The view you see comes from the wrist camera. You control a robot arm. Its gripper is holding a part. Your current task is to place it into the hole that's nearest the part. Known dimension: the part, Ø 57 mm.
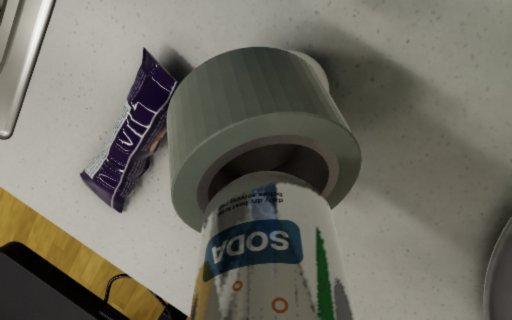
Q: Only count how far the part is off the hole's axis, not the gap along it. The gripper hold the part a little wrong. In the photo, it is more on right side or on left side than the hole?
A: Left side
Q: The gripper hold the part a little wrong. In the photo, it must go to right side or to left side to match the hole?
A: Right side
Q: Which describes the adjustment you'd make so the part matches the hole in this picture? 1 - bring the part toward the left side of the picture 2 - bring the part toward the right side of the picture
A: 2
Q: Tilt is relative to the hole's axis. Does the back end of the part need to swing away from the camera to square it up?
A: Yes
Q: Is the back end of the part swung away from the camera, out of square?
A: No
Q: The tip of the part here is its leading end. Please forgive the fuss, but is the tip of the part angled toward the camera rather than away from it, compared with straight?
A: No
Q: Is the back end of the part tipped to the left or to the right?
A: left
